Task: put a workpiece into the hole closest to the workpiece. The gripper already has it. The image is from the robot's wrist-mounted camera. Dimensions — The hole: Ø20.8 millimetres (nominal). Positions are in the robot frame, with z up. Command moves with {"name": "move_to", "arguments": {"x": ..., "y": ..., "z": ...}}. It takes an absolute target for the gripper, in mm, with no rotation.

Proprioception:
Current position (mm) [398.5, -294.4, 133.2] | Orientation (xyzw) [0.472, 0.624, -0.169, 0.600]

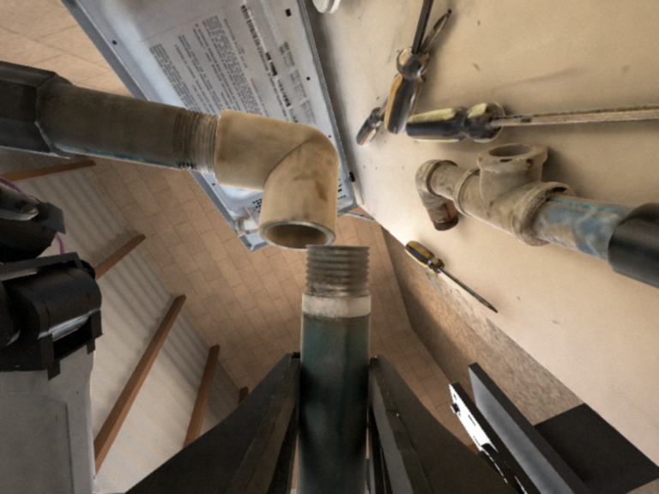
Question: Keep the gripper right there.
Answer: {"name": "move_to", "arguments": {"x": 398.5, "y": -294.4, "z": 133.2}}
